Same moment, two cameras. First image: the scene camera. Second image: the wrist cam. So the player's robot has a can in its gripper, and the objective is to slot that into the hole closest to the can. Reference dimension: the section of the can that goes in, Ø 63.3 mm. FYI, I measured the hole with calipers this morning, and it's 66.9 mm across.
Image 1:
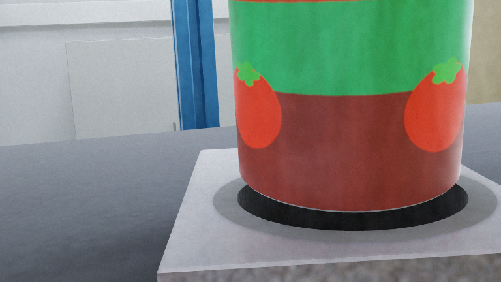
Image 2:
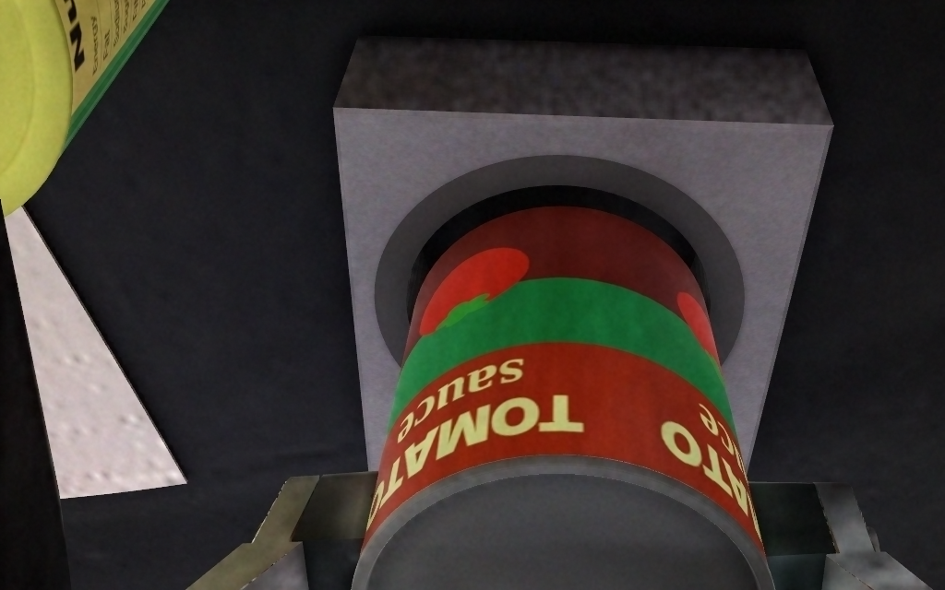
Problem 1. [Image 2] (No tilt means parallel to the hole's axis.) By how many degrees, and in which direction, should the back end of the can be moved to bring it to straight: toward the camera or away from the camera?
9°, away from the camera
